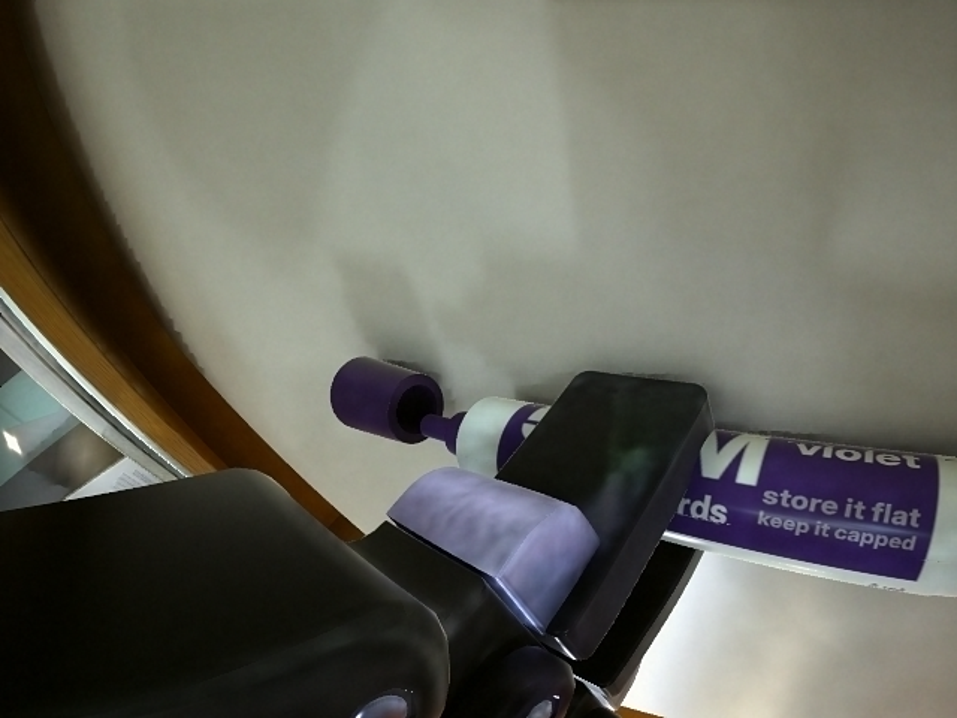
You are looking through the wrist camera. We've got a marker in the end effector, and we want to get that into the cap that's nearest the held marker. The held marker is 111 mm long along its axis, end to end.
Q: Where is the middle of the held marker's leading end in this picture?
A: [423, 423]

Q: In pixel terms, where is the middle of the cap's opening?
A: [417, 409]

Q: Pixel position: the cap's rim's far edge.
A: [435, 415]

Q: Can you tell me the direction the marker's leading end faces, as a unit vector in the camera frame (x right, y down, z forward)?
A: [-0.72, -0.07, 0.69]

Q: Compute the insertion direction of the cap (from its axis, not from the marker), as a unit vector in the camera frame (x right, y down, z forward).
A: [-0.70, -0.10, 0.70]

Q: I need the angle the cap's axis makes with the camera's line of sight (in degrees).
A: 39°

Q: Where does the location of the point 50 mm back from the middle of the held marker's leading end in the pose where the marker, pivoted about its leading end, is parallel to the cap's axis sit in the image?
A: [631, 486]

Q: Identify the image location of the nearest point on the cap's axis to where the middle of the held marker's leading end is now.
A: [424, 411]

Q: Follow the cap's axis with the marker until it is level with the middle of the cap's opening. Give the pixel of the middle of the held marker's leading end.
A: [416, 421]

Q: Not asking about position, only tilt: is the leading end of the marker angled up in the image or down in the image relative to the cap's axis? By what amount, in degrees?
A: Down, 2°

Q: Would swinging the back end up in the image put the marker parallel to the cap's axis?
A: No
